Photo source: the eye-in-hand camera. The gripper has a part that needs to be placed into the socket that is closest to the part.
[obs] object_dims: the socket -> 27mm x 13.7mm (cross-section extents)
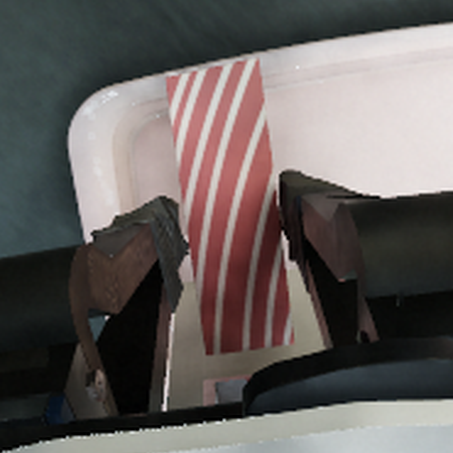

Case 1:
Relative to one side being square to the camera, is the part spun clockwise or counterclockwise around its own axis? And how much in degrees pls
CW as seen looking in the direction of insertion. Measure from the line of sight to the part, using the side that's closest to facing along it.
clockwise, 1 degree
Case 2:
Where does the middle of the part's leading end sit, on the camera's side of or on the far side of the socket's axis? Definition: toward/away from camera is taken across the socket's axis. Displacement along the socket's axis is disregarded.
far side
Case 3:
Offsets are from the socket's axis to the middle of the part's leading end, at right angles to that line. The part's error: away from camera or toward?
Away from the camera.
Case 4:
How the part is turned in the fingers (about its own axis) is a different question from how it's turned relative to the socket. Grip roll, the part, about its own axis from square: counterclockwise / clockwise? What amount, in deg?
counterclockwise, 1 degree
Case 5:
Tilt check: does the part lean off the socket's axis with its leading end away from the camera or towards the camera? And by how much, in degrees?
towards, 17 degrees
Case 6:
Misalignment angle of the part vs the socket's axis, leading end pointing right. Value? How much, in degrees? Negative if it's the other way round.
+1
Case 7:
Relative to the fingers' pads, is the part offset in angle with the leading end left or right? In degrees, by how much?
right, 1 degree
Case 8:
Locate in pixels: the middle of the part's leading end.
x=249, y=344
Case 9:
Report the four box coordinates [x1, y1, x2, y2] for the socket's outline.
[214, 370, 318, 415]
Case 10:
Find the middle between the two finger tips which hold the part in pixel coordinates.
x=231, y=206
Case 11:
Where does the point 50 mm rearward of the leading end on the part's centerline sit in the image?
x=223, y=165
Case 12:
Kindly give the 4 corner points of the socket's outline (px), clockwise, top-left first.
x=214, y=382, x=311, y=370, x=318, y=402, x=214, y=415
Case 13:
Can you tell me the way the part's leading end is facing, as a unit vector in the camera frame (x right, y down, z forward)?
[0.14, 0.97, 0.20]
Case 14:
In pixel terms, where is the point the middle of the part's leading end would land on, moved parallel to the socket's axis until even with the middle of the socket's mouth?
x=252, y=361
